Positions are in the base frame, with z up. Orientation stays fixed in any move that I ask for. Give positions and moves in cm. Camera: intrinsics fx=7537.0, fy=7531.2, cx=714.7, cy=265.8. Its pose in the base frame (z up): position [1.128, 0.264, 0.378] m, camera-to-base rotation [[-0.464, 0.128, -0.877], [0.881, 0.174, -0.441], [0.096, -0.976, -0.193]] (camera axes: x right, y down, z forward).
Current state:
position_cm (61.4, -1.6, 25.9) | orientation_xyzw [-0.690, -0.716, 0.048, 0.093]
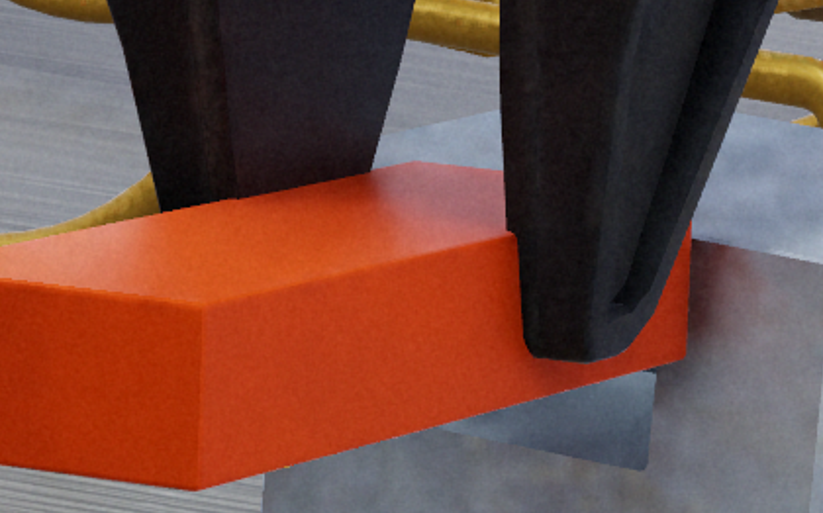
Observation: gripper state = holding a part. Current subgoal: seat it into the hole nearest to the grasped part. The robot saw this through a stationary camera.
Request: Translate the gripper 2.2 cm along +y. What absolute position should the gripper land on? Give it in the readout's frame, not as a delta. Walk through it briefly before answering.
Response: Now at (61.4, -1.6, 25.9)
Move by (0.0, 2.2, 0.0)
x: 61.4 + 0.0 = 61.4
y: -1.6 + 2.2 = 0.6
z: 25.9 + 0.0 = 25.9
Final answer: (61.4, 0.6, 25.9)
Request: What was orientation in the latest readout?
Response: [-0.690, -0.716, 0.048, 0.093]
